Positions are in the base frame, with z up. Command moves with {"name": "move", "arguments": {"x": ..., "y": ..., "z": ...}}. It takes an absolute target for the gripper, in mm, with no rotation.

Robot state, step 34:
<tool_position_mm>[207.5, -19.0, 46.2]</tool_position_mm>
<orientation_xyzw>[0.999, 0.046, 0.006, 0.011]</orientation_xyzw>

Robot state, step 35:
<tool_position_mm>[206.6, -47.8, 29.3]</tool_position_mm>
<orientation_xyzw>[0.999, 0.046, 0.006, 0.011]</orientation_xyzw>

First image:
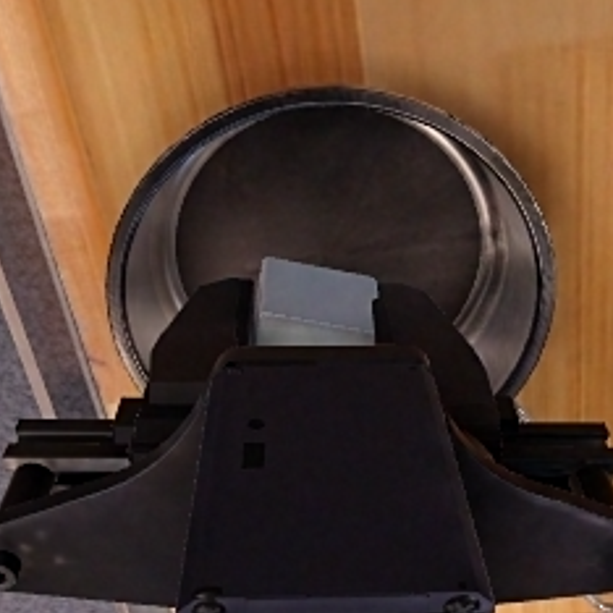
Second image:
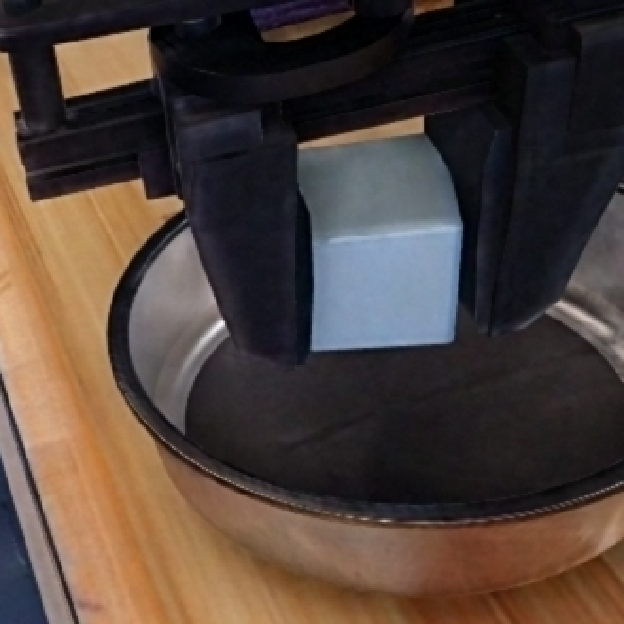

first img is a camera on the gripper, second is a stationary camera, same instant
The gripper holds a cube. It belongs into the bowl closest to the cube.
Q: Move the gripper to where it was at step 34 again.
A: {"name": "move", "arguments": {"x": 207.5, "y": -19.0, "z": 46.2}}
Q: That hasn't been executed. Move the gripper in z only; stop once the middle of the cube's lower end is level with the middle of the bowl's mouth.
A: {"name": "move", "arguments": {"x": 206.6, "y": -47.8, "z": 28.1}}
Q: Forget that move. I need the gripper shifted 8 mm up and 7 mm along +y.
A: {"name": "move", "arguments": {"x": 206.6, "y": -40.8, "z": 37.3}}
